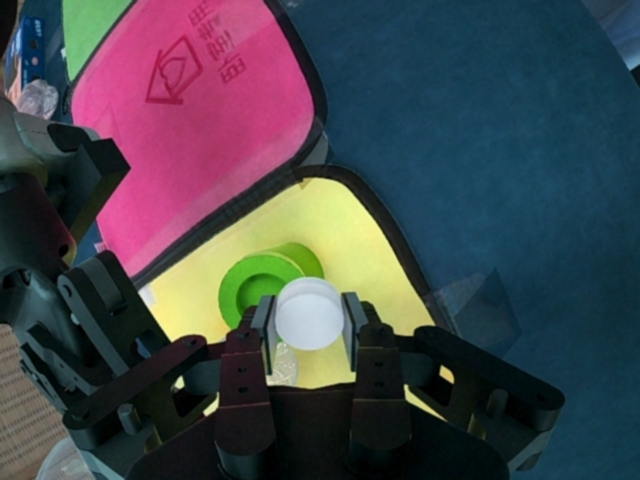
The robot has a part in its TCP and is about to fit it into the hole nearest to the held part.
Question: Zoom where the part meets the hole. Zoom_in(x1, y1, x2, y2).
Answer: zoom_in(190, 180, 430, 420)
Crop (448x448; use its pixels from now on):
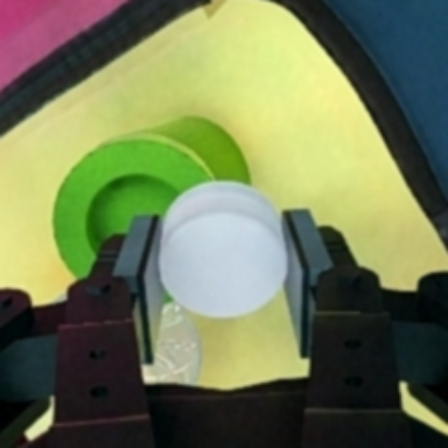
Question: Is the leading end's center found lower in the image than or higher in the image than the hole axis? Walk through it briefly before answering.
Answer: Leading end at (222, 234), hole at (138, 226)
Gap along the axis ≈ 27.5 mm
Pushed straight in, it lands at (215, 209)
Its miss has a component of 16.2 px up in the image
Scale that way ≈ 3.12 px/mm
Offset = 16.2 / 3.12 = 5.2 mm
Answer: Higher
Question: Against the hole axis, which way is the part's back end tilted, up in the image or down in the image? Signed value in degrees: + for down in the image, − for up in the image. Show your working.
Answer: Leading end at (222, 234)
10 mm back along its center line: (222, 254)
If it were straight, that would be at (225, 245)
The difference has a component of 10.0 px down in the image
At about 3.77 px/mm, that's 10.0 / 3.77 = 2.7 mm
Its back end leans asin(2.7 / 10) = 16° that way, so its leading end points up in the image
Answer: 16
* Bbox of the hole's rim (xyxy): [85, 173, 192, 277]
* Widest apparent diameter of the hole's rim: 108 px
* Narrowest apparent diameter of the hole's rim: 103 px
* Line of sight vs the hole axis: 16°
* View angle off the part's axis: 31°
